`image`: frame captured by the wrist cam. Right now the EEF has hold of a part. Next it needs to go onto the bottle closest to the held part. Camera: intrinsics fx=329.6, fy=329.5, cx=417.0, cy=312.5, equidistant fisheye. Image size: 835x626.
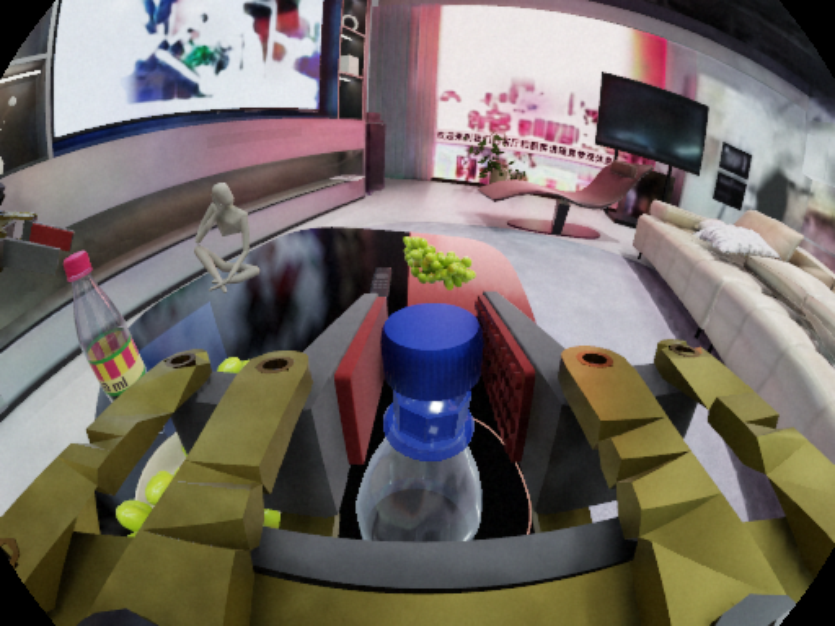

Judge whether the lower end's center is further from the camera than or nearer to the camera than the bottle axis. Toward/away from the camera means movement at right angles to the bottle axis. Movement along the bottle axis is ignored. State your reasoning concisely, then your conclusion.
Lower end at (432, 368), bottle at (432, 389)
Gap along the axis ≈ 6.2 mm
Pushed straight on, it lands at (431, 383)
Its miss has a component of 6.1 px further from the camera
Scale that way ≈ 2.14 px/mm
Offset = 6.1 / 2.14 = 2.9 mm
Final answer: further
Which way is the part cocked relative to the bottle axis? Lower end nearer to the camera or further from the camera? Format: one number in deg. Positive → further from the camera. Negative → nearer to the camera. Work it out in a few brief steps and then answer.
If it were straight, the part would be seen about 50° from end-on
It's seen about 53° from end-on
Its back end leans 53 - 50 = 3° further from the camera, so its lower end points nearer to the camera
Final answer: -3
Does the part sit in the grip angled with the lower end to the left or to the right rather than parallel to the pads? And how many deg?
right, 1°
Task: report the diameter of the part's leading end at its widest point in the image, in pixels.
98 px
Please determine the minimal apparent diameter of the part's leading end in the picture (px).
59 px
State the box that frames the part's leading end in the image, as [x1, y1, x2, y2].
[383, 342, 481, 401]
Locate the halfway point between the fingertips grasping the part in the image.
(431, 328)
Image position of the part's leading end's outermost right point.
(481, 369)
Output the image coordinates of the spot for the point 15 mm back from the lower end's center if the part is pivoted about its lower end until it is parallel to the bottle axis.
(436, 328)
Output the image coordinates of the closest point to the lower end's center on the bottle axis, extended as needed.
(433, 374)
